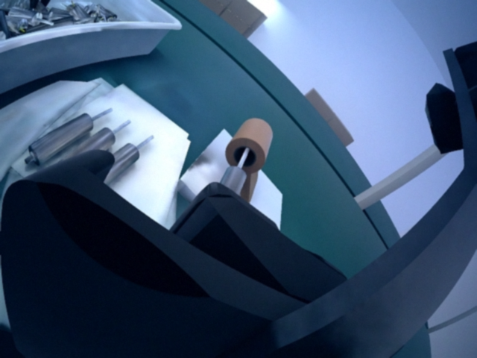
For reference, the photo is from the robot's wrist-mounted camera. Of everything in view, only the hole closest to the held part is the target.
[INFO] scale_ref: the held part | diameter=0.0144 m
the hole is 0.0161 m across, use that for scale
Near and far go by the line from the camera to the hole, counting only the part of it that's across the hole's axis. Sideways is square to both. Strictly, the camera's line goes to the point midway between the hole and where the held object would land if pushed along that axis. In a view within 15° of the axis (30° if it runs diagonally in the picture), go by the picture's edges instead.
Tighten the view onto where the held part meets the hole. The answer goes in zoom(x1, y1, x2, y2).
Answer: zoom(190, 100, 290, 200)
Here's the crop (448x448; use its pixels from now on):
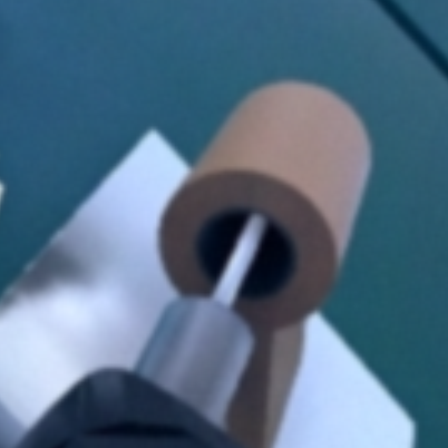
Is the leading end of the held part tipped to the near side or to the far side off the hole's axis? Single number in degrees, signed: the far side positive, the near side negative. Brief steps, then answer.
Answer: If it were straight, the held part would be seen about 29° from end-on
It's seen about 44° from end-on
Its tail end leans 44 - 29 = 15° to the far side, so its leading end points to the near side
Answer: -15
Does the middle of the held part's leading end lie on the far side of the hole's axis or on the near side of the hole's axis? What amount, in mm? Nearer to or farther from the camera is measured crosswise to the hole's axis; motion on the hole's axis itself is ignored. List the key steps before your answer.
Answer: Leading end at (259, 219), hole at (245, 254)
Gap along the axis ≈ 0.7 mm
Pushed straight in, it lands at (260, 218)
Its miss has a component of 39.0 px to the near side
Scale that way ≈ 4.96 px/mm
Offset = 39.0 / 4.96 = 7.9 mm
Answer: 7.9 mm to the near side
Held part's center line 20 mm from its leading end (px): (221, 299)
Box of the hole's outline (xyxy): [201, 212, 290, 294]
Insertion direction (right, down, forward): [0.26, -0.56, 0.79]
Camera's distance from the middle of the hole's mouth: 16.6 cm
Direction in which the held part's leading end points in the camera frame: [0.32, -0.72, 0.61]
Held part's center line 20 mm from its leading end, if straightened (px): (230, 277)
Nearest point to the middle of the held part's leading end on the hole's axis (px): (244, 256)
